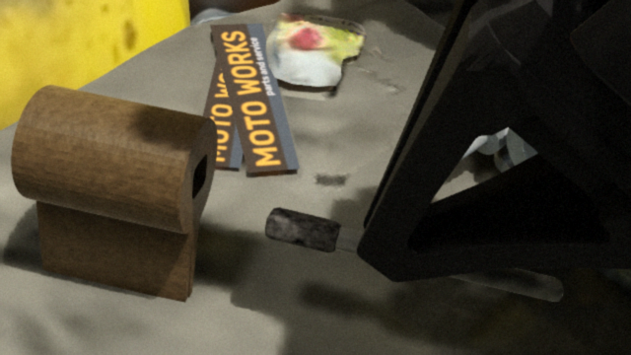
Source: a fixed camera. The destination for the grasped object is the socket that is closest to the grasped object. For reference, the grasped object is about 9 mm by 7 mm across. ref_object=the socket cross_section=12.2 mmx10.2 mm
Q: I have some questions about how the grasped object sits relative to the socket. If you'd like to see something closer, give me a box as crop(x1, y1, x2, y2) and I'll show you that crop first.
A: crop(140, 20, 420, 300)
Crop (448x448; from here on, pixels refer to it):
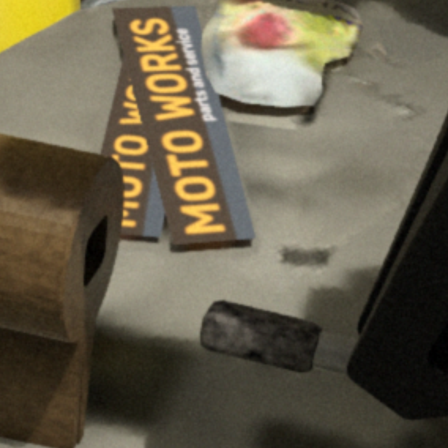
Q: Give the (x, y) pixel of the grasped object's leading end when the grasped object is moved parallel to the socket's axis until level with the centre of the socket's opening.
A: [81, 295]
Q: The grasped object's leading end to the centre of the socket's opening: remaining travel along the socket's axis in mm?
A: 21.8 mm
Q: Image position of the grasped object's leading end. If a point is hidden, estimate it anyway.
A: [204, 322]
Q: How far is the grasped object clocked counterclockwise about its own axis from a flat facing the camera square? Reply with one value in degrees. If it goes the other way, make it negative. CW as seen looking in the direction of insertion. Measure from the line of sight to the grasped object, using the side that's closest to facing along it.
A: 24
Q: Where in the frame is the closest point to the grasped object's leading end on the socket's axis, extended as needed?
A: [216, 276]
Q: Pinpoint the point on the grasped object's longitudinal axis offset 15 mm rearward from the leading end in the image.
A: [290, 342]
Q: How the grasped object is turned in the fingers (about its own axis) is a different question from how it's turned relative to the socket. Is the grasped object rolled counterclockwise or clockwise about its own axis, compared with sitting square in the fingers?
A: clockwise
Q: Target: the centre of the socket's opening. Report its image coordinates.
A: [95, 250]
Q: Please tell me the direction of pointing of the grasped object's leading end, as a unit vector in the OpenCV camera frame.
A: [-0.97, -0.22, 0.09]
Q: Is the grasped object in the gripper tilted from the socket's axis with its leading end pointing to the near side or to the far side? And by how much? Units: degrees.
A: 0°
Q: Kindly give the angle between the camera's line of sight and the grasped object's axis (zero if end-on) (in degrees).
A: 82°
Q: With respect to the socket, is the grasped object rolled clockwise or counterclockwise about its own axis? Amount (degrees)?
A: clockwise, 9°
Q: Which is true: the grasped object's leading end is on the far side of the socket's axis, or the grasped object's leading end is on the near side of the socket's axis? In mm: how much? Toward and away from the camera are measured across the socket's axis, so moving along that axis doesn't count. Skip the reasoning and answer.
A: near side, 2.5 mm
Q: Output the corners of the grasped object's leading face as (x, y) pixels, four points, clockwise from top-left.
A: [213, 295], [206, 330], [195, 349], [201, 313]
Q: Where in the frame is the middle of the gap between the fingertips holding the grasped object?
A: [381, 371]
